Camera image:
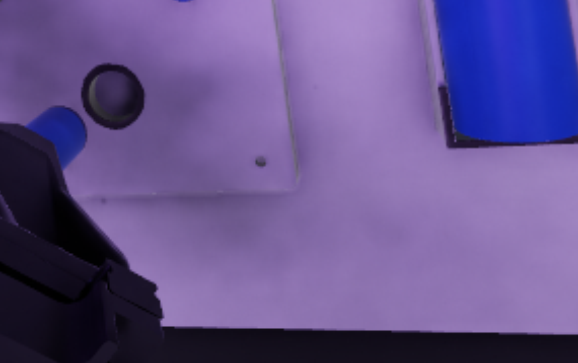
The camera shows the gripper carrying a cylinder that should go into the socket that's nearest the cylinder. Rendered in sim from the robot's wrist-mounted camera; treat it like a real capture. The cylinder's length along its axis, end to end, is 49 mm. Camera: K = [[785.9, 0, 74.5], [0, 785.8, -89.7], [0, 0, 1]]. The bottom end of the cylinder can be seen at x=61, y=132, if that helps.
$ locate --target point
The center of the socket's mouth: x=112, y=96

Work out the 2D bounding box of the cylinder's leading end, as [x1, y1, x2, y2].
[36, 105, 87, 159]
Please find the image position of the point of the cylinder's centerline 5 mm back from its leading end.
x=56, y=137
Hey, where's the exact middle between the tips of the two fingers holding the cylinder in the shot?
x=12, y=163
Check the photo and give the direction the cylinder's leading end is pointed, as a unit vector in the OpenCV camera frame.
[0.31, -0.02, 0.95]
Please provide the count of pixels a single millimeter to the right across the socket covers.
2.9
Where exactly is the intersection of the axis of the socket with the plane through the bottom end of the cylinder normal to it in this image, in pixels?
x=85, y=122
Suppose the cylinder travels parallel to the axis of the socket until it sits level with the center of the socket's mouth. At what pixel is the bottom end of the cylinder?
x=91, y=105
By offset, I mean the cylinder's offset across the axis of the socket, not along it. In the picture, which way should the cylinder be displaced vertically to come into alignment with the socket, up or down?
Up
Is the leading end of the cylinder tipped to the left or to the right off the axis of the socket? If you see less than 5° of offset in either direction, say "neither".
neither
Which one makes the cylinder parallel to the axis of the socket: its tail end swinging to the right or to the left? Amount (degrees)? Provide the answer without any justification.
right, 1°
